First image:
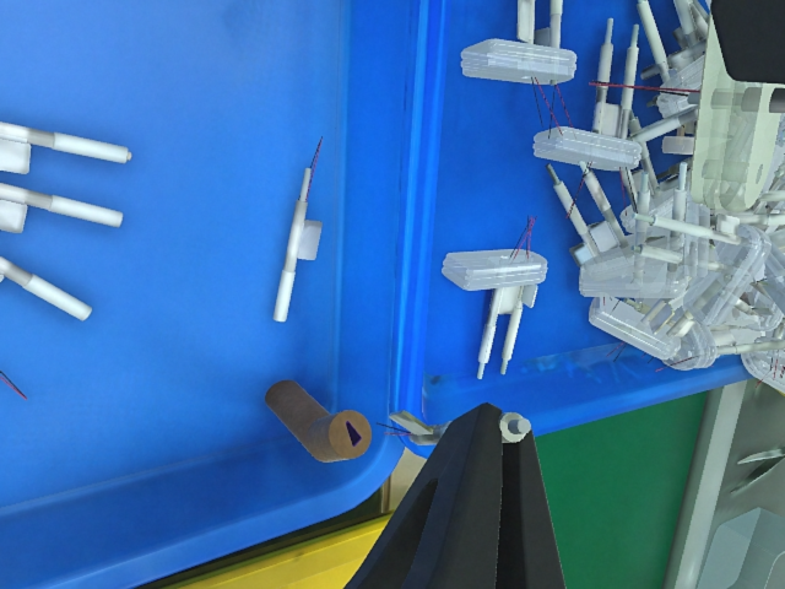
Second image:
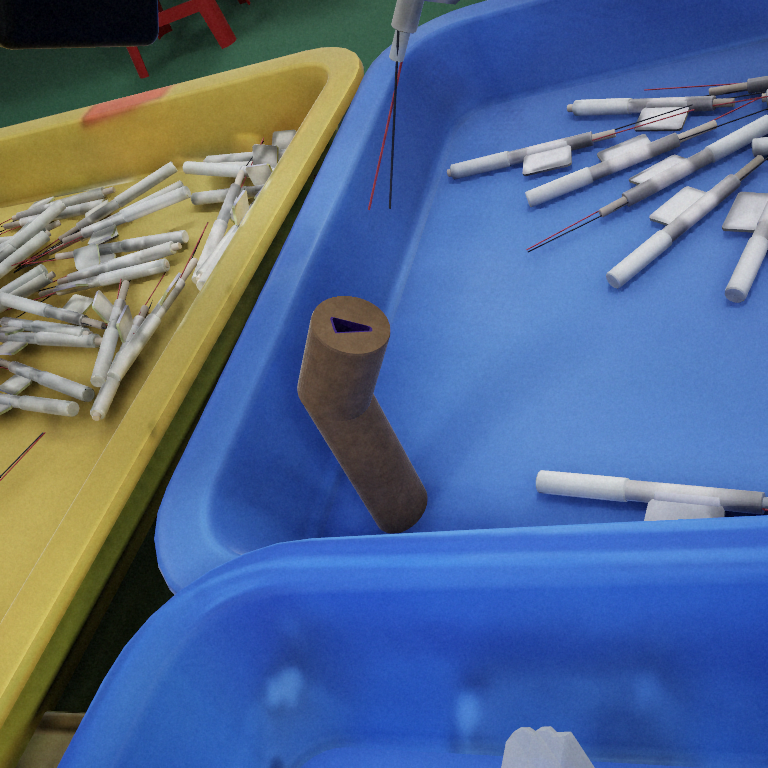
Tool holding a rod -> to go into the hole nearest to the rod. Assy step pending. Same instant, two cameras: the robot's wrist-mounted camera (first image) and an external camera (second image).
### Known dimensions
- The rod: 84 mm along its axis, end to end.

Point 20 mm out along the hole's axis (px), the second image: x=369, y=248
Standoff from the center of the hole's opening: 26.7 mm

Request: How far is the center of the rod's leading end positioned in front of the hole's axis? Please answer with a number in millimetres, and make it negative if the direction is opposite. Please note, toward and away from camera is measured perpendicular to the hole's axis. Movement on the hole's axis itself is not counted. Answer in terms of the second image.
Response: -3.0

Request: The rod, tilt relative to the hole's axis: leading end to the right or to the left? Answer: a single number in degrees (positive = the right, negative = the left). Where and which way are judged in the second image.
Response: -1
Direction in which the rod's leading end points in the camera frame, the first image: [-0.28, 0.26, 0.92]
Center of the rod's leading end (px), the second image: x=379, y=210
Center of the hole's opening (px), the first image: x=350, y=433
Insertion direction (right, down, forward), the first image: [-0.48, 0.30, 0.83]
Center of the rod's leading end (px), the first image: x=380, y=428
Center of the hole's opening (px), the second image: x=351, y=324
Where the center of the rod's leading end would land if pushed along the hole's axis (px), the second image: x=353, y=313
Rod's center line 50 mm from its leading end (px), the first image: x=441, y=418

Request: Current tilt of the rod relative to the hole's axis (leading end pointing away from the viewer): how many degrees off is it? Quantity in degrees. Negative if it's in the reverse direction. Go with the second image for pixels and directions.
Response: -13

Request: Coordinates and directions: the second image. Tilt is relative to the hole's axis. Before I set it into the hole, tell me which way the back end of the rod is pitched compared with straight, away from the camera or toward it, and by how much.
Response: Away from the camera by 13°
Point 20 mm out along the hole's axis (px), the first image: x=377, y=427
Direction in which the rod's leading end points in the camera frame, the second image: [-0.23, 0.79, 0.57]
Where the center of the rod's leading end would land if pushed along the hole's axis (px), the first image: x=343, y=436

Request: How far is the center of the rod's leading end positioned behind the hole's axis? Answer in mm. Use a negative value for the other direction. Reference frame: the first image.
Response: -2.9
